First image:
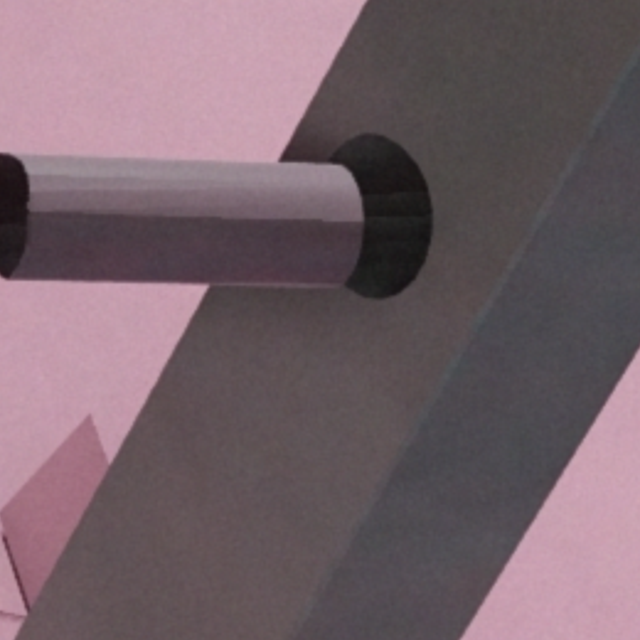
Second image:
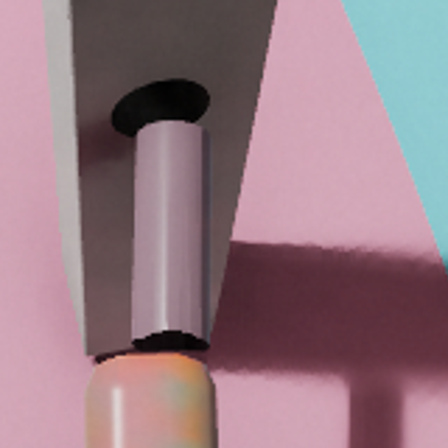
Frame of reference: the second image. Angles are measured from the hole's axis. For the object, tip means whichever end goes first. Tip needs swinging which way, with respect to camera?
Away from the camera.
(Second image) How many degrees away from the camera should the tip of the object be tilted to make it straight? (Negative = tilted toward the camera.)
5°
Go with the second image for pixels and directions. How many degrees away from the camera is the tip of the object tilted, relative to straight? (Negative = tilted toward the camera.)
-5°
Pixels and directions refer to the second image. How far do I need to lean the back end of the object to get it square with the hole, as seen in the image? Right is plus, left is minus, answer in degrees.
13°
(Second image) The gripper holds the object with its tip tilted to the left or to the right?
The tip is tilted to the right.
